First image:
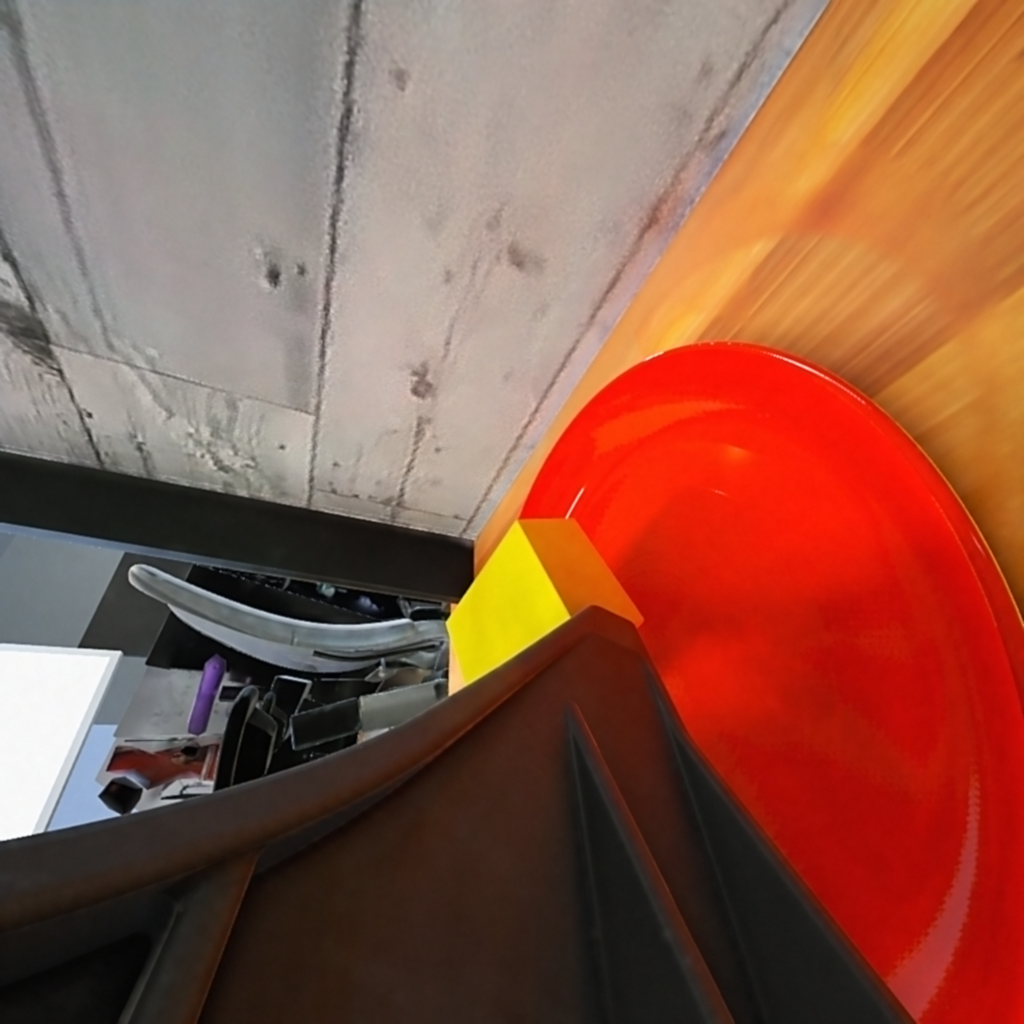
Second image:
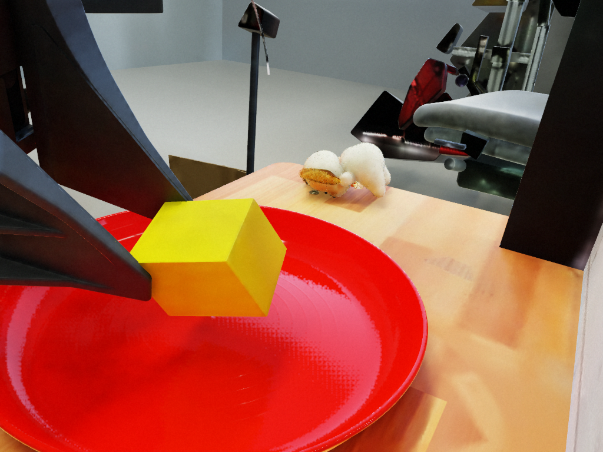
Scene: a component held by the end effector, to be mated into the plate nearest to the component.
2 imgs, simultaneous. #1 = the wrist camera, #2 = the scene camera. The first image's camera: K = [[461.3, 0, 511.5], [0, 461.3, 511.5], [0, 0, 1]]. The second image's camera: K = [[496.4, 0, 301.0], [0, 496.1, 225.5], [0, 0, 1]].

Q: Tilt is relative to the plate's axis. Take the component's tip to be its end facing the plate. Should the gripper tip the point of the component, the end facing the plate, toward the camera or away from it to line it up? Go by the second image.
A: Toward the camera

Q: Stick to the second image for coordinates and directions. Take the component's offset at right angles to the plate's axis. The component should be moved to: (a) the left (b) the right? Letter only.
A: a

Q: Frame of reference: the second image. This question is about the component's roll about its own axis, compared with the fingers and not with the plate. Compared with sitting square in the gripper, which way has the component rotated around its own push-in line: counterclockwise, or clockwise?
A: It has rotated counterclockwise, by 6 degrees.

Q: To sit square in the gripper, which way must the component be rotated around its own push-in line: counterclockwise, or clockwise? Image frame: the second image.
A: It must be rotated clockwise, by 6 degrees.

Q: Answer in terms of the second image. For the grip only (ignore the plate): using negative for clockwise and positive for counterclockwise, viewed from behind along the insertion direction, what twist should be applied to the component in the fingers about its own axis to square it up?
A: -6°

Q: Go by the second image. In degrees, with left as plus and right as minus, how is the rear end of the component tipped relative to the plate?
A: +14°

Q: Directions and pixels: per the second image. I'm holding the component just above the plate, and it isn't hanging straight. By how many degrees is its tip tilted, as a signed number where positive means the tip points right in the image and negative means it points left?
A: 14°

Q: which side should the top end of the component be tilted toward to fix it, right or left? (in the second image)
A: right

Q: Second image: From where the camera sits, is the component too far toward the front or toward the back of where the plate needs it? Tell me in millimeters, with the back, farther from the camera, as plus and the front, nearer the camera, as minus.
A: -12 mm

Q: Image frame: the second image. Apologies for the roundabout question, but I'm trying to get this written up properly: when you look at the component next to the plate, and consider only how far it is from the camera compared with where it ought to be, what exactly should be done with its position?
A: Move it farther from the camera
